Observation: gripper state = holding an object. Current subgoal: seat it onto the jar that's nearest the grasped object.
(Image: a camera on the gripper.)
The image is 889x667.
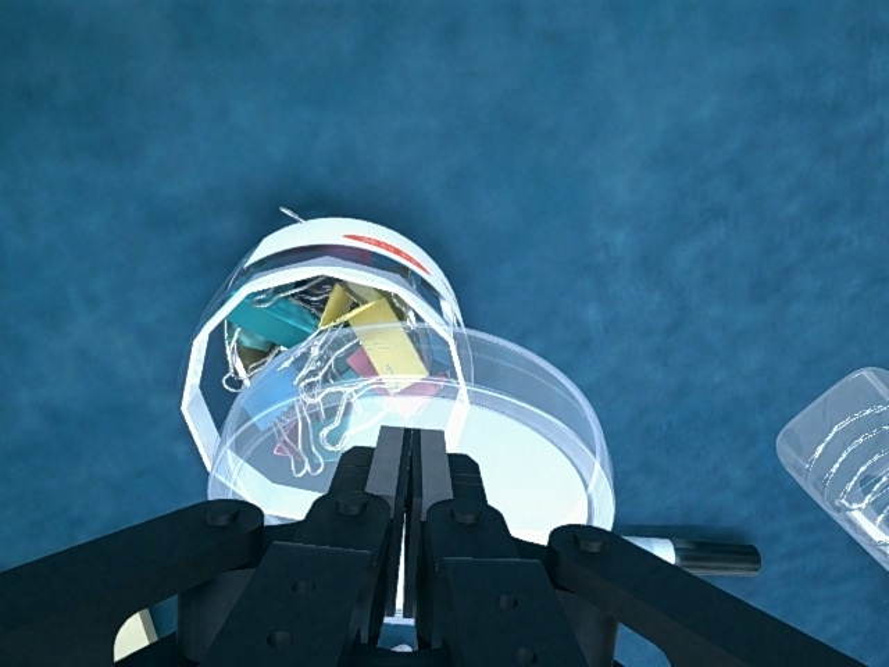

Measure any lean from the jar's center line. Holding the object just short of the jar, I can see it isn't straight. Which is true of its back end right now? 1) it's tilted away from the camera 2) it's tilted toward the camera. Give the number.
1

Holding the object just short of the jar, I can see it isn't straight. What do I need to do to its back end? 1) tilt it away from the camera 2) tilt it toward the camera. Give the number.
2

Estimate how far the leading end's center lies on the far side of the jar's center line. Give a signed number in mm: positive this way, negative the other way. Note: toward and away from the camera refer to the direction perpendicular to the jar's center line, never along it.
-6

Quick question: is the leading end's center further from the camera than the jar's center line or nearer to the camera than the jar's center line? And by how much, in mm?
nearer, 6 mm

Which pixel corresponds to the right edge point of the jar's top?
(468, 414)

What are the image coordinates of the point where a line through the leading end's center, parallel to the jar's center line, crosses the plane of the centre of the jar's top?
(410, 396)

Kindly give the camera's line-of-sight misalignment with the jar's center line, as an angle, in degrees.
28°

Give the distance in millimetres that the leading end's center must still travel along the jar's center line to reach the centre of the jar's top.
42 mm

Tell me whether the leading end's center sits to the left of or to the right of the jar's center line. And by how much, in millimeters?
right, 27 mm

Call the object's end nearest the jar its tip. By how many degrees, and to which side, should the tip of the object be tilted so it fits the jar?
4° to the left

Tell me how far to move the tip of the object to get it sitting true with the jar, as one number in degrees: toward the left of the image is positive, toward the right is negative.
4°

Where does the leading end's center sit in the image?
(415, 466)

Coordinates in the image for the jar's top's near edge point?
(333, 270)

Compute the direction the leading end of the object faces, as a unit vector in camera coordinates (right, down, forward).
[0.02, -0.64, 0.77]

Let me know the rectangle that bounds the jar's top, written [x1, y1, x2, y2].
[185, 273, 466, 523]

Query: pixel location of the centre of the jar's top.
(327, 407)
